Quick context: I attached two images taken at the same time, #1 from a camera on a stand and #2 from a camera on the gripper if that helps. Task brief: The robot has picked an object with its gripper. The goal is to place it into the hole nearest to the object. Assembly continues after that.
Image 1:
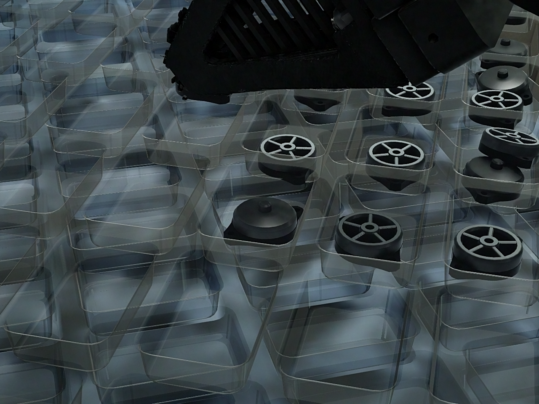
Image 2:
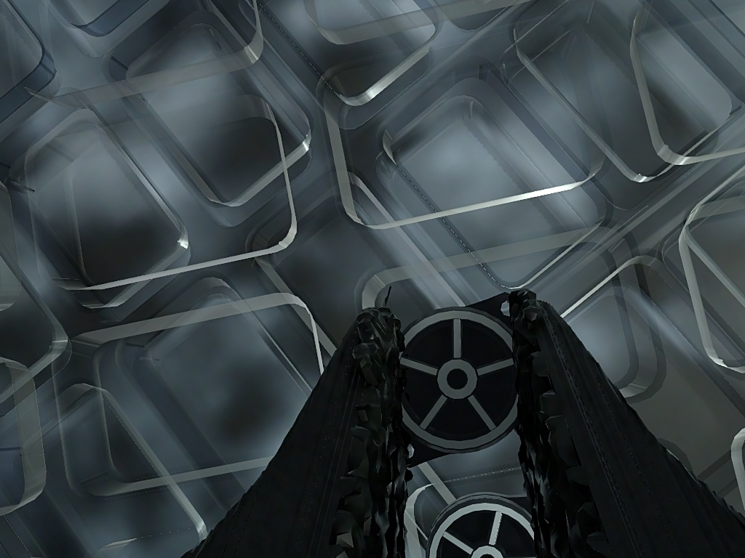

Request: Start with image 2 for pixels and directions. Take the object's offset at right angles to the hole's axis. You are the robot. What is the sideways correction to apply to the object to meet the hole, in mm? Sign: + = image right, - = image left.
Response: +7.1 mm
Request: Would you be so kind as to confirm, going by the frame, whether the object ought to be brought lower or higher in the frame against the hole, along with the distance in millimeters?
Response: Higher, 7.3 mm
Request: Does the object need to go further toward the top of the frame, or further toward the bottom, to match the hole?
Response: Further toward the top
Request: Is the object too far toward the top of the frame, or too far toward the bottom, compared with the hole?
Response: Too far toward the bottom
